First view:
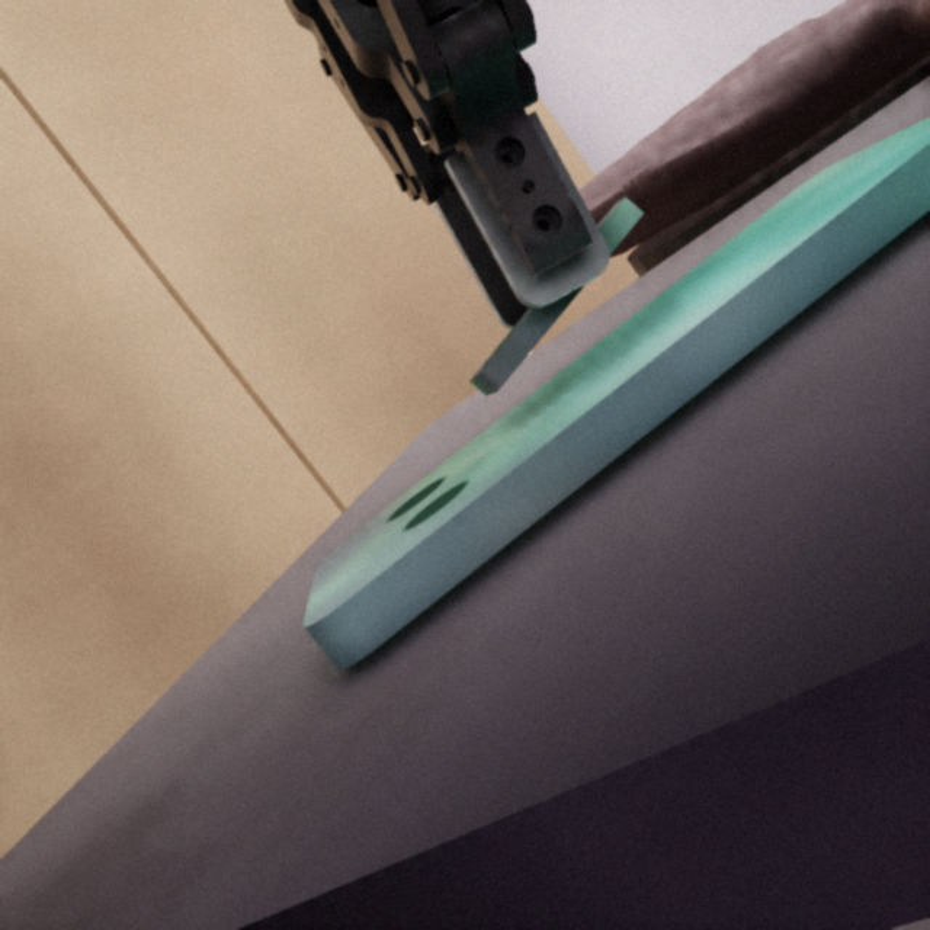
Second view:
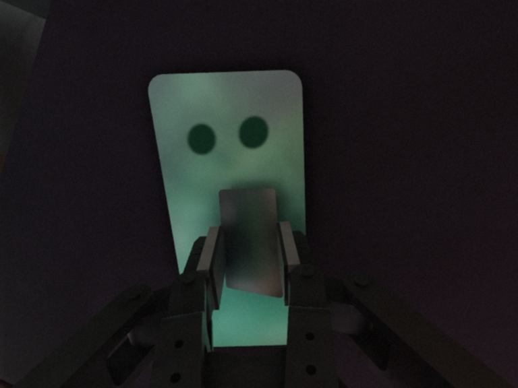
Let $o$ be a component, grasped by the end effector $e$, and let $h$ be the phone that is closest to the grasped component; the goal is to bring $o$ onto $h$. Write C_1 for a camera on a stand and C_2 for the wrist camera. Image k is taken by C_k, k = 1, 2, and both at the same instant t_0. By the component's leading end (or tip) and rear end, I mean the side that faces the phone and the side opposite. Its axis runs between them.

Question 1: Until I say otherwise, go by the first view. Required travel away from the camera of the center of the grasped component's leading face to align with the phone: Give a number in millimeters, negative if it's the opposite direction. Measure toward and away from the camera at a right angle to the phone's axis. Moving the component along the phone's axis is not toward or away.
-10

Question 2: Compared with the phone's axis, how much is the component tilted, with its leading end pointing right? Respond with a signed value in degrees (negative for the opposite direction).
13.4

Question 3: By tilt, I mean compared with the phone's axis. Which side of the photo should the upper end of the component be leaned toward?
The right.

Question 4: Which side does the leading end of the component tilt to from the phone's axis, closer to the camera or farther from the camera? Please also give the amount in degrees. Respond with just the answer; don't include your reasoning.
0.4° closer

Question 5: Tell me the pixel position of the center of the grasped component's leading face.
[569, 299]

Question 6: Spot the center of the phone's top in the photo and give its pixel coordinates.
[612, 355]

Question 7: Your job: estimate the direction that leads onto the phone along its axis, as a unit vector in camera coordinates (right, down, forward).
[0.60, 0.79, 0.13]

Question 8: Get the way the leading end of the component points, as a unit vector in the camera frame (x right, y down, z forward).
[0.77, 0.64, 0.08]

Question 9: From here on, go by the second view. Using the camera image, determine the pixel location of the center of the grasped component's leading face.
[251, 241]

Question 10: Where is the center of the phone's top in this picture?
[237, 227]

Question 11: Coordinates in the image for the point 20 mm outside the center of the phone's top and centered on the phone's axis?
[232, 242]

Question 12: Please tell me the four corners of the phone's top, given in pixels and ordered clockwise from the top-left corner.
[144, 75], [301, 61], [310, 345], [191, 346]

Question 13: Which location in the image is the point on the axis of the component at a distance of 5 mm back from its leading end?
[251, 244]

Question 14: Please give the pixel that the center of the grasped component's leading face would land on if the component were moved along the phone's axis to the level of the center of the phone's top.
[253, 230]

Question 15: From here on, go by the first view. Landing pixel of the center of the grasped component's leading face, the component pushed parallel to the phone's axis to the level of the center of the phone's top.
[607, 352]
